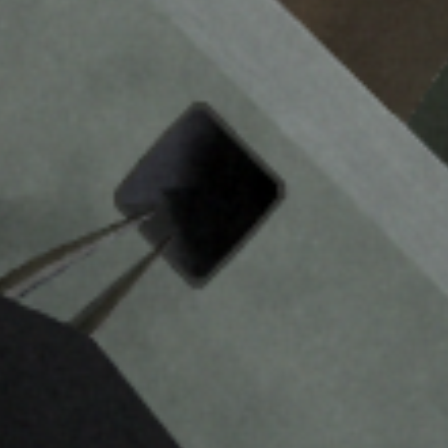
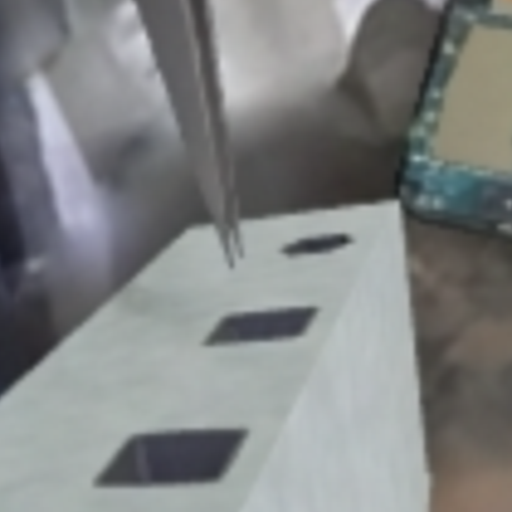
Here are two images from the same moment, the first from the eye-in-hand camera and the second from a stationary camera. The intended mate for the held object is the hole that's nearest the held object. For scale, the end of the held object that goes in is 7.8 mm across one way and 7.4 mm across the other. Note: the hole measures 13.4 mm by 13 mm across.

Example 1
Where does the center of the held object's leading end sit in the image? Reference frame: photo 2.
(236, 263)

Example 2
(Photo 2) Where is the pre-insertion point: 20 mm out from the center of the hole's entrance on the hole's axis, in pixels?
(239, 185)

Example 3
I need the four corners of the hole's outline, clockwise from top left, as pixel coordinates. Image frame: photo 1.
(198, 103), (284, 191), (198, 286), (115, 196)

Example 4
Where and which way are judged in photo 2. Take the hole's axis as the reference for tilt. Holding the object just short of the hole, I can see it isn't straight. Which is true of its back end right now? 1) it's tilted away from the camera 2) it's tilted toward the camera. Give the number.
2

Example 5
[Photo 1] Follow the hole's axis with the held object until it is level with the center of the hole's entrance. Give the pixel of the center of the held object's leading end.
(199, 218)

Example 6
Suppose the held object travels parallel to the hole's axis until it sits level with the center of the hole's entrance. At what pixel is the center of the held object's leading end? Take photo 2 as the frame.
(248, 330)

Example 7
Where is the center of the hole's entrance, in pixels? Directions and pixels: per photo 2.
(261, 325)

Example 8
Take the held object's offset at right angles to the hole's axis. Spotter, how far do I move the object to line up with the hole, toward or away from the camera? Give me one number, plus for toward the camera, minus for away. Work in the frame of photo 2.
-1.3 mm

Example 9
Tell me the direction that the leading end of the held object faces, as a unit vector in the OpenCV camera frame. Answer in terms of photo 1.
[0.20, -0.03, 0.98]

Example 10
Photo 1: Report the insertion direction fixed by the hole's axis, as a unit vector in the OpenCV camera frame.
[0.32, 0.10, 0.94]

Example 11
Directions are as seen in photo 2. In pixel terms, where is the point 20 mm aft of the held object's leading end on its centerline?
(203, 122)

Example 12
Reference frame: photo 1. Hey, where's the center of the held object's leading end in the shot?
(164, 222)

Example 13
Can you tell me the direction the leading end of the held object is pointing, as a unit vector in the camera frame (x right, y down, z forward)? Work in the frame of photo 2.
[0.27, 0.80, 0.54]

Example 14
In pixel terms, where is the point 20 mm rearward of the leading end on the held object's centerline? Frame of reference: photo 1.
(103, 268)

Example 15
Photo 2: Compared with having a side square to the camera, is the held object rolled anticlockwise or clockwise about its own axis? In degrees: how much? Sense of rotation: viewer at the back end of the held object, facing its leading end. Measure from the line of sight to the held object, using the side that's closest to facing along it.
Can't tell exactly from this view: probably between 60 degrees clockwise and 19 degrees clockwise. A closer look or another angle would help.

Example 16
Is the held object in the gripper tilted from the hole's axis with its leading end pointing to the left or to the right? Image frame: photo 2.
Right

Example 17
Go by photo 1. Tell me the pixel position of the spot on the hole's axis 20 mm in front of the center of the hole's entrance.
(120, 200)

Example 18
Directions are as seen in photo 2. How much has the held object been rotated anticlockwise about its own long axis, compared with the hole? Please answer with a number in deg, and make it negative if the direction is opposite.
-13

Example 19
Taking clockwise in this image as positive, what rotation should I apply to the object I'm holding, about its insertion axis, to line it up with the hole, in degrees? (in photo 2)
-13°

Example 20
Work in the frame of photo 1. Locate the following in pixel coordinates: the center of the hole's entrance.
(198, 194)

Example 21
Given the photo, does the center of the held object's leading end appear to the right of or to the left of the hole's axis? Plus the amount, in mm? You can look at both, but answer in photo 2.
2.1 mm left

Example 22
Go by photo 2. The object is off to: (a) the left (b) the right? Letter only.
a
